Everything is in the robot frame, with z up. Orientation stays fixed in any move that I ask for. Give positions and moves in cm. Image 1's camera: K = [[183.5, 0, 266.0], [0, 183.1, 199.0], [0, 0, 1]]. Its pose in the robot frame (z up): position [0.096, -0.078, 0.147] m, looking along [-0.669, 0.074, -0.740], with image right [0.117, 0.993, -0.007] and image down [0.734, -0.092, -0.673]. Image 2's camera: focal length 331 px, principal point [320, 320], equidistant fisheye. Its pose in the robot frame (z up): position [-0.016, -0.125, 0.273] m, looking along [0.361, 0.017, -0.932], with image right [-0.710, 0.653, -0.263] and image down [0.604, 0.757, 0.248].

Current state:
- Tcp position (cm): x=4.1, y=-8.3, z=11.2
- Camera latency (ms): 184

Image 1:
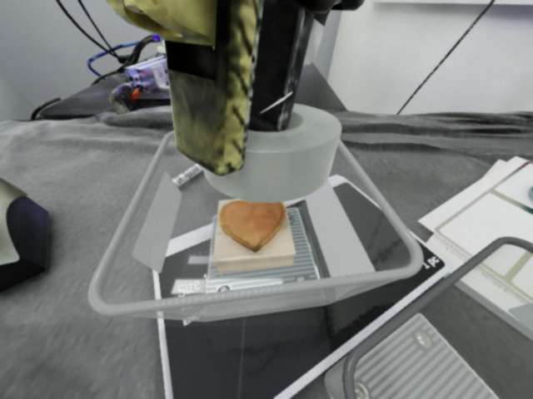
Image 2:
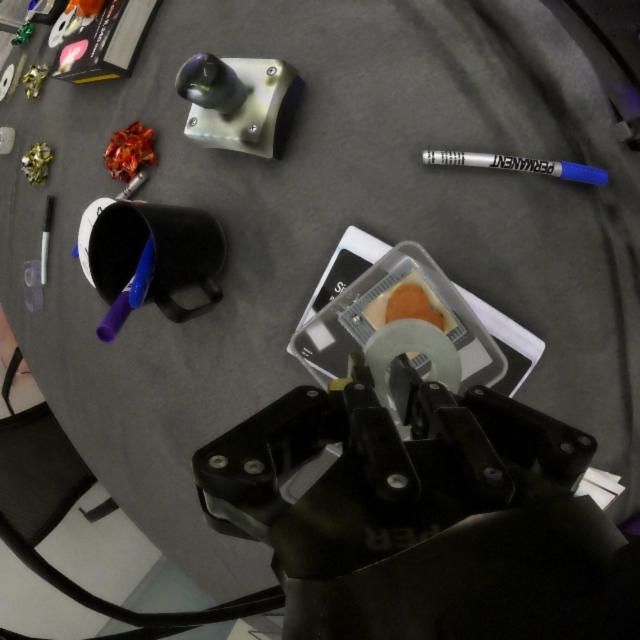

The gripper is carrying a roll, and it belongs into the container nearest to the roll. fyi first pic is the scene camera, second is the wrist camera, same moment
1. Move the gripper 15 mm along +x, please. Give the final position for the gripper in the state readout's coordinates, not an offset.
x=5.6, y=-8.3, z=11.2
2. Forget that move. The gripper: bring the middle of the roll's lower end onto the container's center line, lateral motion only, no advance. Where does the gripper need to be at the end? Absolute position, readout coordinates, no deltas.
x=4.4, y=-8.9, z=11.2
